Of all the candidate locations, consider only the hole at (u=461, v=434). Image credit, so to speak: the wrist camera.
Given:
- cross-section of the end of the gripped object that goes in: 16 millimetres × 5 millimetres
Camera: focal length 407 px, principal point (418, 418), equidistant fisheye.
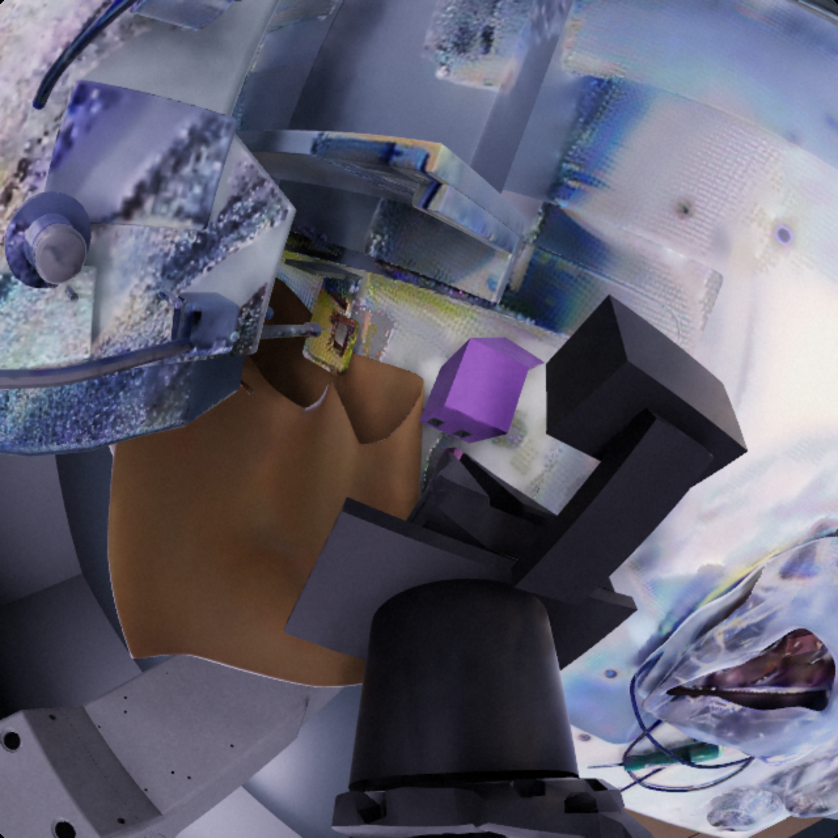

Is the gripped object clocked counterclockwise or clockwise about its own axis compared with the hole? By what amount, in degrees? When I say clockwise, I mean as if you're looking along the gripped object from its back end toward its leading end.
8 degrees clockwise
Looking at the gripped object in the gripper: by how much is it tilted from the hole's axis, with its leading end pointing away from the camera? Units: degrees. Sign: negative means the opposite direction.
0
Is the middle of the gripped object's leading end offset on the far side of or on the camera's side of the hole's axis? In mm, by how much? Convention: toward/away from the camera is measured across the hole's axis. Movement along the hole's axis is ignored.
Unclear from this view: probably between 10.0 mm to the camera's side and 4.0 mm to the far side. I'd look again from closer, or from another side.
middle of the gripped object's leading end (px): (453, 449)
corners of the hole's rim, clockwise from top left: (452, 433), (461, 430), (471, 434), (461, 437)
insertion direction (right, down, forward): [0.36, -0.91, 0.21]
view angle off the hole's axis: 78 degrees
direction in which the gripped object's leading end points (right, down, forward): [0.36, -0.91, 0.21]
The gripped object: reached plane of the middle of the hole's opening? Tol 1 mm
no
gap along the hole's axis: 10.9 mm
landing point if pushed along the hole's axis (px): (460, 429)
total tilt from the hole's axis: 0 degrees
